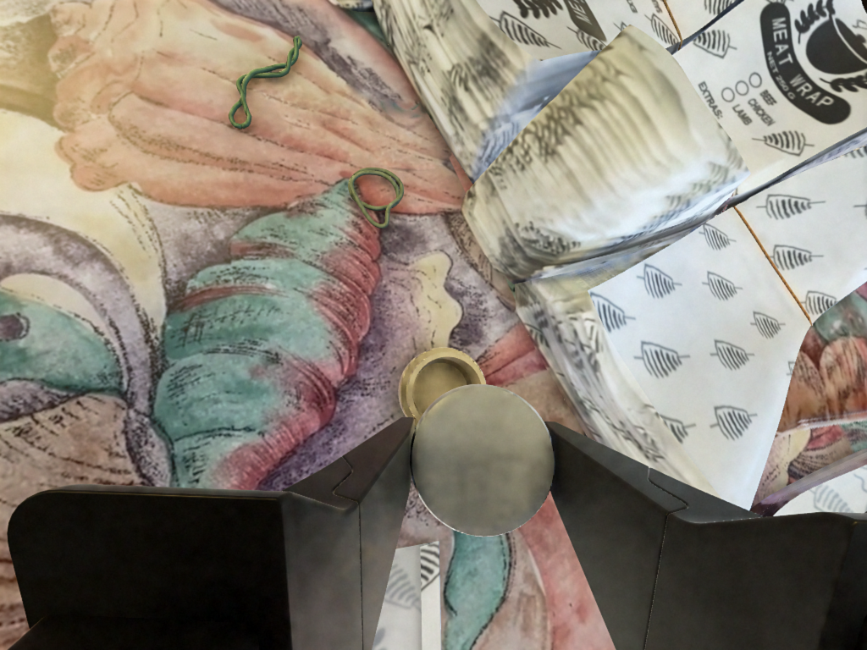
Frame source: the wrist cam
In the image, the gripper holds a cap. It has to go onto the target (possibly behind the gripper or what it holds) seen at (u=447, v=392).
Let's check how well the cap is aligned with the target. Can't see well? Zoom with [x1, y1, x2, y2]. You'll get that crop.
[390, 280, 670, 560]
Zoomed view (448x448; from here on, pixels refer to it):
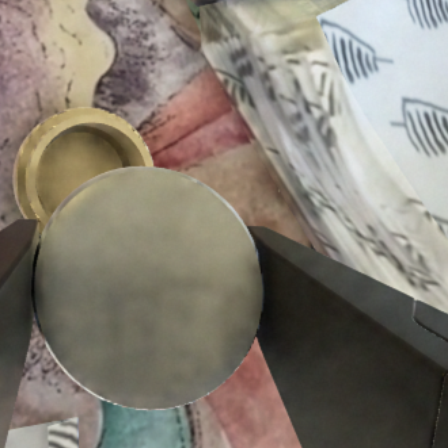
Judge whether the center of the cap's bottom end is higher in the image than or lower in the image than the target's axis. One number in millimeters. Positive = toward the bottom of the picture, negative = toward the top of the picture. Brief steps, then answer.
Leading end at (142, 275), target at (92, 179)
Gap along the axis ≈ 40.3 mm
Pushed straight on, it lands at (94, 242)
Its miss has a component of 62.9 px toward the bottom of the picture
Scale that way ≈ 3.99 px/mm
Offset = 62.9 / 3.99 = 15.8 mm
Final answer: +15.8
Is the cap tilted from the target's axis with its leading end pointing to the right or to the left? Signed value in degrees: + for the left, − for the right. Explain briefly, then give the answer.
Leading end at (142, 275)
10 mm back along its center line: (149, 288)
If it were straight, that would be at (160, 288)
The difference has a component of 11.4 px to the left
At about 5.86 px/mm, that's 11.4 / 5.86 = 1.9 mm
Its tail end leans asin(1.9 / 10) = 11° that way, so its leading end points to the right
Final answer: -11
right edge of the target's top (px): (155, 179)
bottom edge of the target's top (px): (92, 247)
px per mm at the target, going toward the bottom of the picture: 3.9
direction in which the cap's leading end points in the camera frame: [0.02, 0.17, 0.99]
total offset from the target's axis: 15.8 mm
